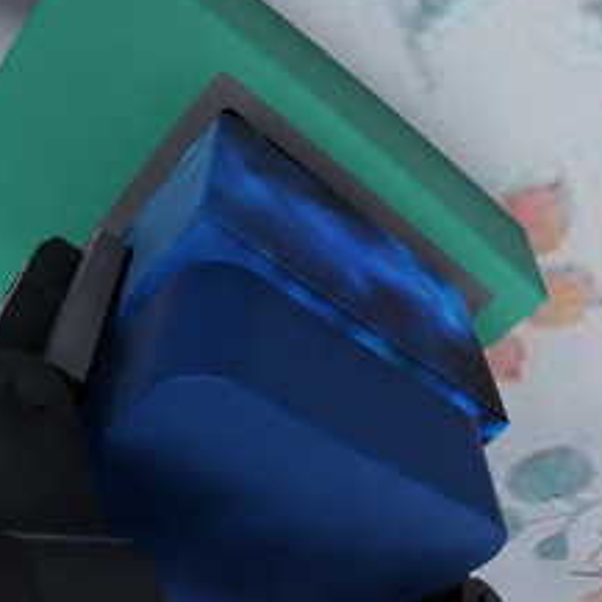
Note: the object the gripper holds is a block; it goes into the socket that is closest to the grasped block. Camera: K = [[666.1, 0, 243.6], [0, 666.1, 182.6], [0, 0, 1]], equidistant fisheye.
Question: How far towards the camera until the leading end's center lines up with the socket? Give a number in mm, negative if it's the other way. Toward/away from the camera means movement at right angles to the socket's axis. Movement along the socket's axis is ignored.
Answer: -2.7

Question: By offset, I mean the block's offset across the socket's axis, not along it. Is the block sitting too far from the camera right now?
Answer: No

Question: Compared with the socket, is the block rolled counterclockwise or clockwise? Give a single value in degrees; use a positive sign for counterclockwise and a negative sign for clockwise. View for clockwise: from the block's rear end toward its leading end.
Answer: -1

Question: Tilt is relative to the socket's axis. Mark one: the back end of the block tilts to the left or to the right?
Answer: right

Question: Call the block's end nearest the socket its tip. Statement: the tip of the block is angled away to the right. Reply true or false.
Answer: false

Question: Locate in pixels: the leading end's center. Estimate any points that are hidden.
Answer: (251, 310)

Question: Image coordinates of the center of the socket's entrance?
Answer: (254, 302)

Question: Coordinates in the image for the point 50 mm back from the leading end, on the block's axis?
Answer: (241, 509)

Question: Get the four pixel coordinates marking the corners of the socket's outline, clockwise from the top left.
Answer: (226, 104), (464, 299), (275, 443), (69, 298)

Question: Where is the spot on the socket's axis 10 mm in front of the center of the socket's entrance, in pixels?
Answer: (246, 330)

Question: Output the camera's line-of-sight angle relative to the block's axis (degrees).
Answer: 37 deg

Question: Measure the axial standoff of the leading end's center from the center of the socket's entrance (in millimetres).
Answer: 6.8 mm

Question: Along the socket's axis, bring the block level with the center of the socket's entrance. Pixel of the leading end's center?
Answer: (257, 292)

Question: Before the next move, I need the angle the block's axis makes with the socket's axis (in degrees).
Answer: 9 deg

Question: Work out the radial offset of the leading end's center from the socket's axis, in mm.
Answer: 2.7 mm
